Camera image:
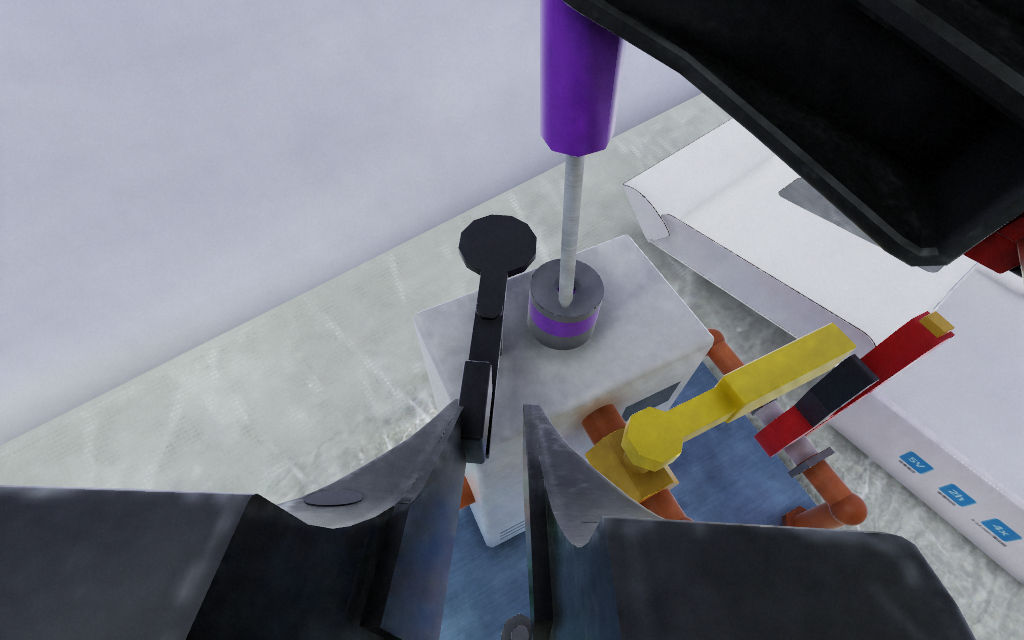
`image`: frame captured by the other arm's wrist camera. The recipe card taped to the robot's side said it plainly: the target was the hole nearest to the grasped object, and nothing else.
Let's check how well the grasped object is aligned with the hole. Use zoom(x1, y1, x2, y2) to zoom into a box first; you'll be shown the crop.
zoom(500, 220, 620, 340)
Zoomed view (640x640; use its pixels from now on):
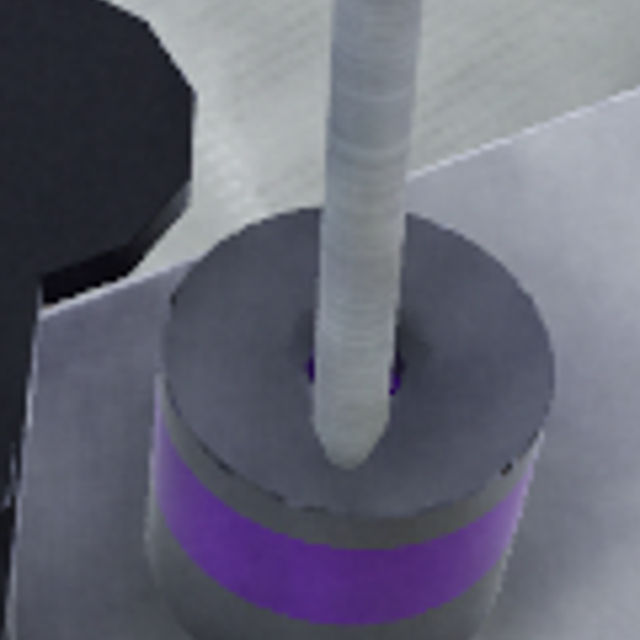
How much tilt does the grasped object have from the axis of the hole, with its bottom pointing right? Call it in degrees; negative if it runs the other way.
4
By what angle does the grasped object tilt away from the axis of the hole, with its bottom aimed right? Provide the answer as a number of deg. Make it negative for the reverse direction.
4
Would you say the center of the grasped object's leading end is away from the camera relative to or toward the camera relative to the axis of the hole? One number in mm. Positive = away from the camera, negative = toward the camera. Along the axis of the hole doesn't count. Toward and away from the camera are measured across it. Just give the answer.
-9
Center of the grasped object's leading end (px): (347, 454)
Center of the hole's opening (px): (357, 353)
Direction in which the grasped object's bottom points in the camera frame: [0.04, 0.58, 0.81]
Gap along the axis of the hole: 1 mm
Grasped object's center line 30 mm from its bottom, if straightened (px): (399, 161)
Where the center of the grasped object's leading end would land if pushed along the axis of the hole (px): (345, 461)
